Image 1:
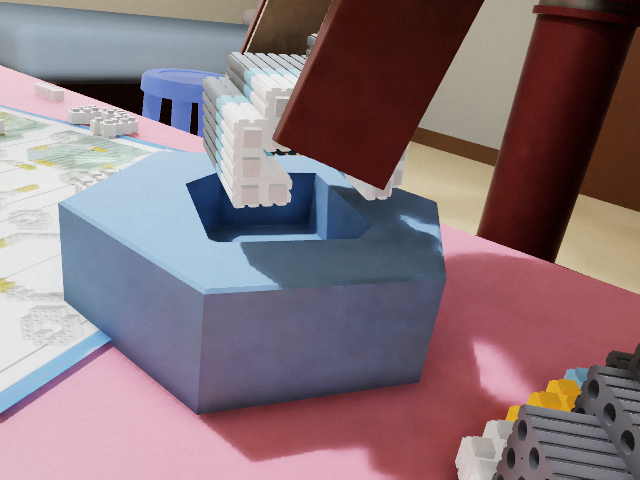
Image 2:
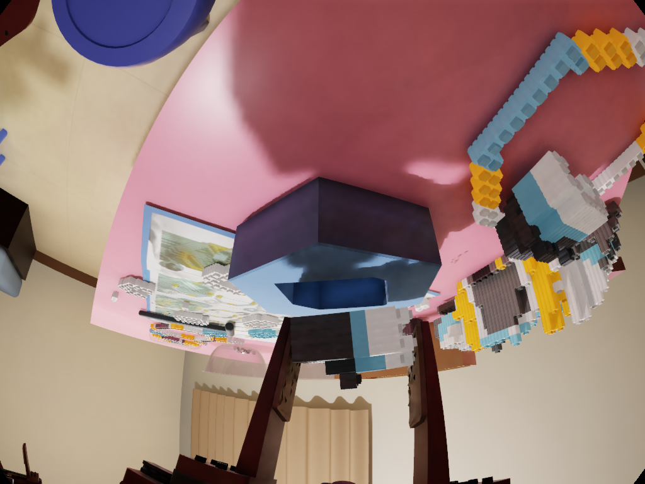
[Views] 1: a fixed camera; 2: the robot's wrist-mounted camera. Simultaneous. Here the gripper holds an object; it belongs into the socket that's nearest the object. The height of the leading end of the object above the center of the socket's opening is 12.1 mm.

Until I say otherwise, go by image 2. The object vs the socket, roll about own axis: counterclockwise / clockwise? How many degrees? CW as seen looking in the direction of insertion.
0°

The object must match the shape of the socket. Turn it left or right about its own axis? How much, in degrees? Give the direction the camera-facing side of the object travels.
0°

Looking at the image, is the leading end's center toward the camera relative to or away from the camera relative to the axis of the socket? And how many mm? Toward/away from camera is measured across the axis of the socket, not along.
toward, 3 mm

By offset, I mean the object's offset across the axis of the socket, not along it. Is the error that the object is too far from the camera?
No

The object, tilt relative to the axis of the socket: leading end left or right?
left

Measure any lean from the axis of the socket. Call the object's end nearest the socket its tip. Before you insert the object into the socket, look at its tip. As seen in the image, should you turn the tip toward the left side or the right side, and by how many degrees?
The right side, 4 degrees

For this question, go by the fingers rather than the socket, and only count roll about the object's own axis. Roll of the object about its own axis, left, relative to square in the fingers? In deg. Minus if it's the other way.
1

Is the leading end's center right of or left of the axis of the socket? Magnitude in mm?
right, 7 mm

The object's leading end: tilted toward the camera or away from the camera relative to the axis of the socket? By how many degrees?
toward, 3°

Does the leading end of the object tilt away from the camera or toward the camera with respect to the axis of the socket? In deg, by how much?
toward, 3°

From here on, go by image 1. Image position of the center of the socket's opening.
(273, 200)

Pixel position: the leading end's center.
(295, 164)

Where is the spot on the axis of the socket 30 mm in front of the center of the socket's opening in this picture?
(286, 81)

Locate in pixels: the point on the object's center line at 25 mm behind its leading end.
(304, 56)

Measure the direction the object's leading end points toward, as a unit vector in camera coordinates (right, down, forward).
[-0.10, 0.88, 0.47]

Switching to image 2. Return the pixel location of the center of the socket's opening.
(337, 296)

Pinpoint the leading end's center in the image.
(354, 319)

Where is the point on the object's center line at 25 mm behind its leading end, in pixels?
(359, 376)

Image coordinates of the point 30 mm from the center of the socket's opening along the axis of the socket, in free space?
(338, 361)

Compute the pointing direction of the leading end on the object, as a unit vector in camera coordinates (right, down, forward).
[-0.07, -0.89, 0.45]

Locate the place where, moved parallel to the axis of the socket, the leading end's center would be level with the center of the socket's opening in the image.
(353, 293)

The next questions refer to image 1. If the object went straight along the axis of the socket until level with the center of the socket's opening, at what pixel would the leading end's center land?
(290, 211)

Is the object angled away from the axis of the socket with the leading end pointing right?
yes

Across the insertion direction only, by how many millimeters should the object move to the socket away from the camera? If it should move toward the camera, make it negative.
+6 mm

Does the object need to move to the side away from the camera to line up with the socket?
Yes

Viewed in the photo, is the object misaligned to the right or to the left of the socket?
Right
